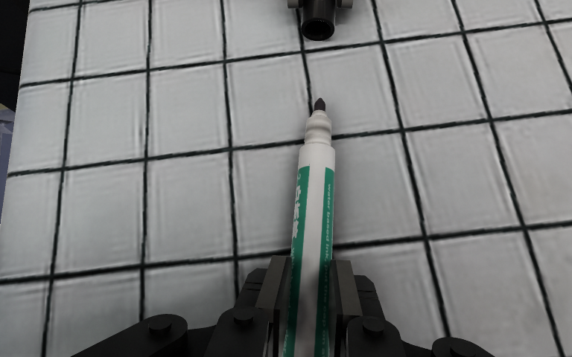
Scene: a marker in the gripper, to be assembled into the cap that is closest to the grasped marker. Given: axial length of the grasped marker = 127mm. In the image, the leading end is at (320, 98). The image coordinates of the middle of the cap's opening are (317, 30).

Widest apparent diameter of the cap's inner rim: 26 px
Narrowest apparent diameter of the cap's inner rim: 18 px
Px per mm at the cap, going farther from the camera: 1.5
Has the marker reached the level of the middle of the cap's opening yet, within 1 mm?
No
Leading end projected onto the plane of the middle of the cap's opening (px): (323, 34)
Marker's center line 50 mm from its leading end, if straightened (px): (314, 207)
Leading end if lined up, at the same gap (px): (313, 94)
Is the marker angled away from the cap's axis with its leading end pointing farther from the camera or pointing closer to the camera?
Farther
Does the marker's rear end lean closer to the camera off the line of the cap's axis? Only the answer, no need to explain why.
Yes
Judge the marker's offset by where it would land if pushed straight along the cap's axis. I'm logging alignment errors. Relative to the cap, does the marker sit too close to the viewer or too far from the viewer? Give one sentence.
It sits too far from the viewer.
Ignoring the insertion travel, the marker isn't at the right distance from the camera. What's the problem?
It's too far from the camera.
